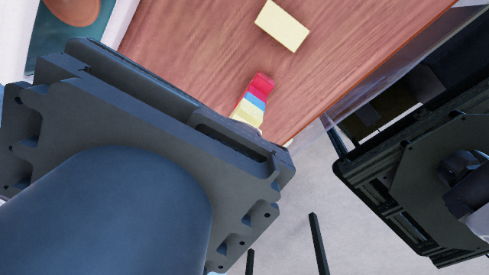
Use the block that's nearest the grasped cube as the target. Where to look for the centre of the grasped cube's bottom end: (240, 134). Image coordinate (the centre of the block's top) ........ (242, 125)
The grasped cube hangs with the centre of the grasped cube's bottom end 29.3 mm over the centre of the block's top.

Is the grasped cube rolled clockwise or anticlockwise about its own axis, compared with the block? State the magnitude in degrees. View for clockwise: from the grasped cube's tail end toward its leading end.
Anticlockwise, 2.1°

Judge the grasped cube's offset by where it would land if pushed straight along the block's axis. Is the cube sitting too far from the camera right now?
No
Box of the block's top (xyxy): [223, 106, 263, 143]
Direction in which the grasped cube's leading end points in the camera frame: [0.10, -0.38, 0.92]
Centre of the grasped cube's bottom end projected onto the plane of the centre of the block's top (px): (243, 121)
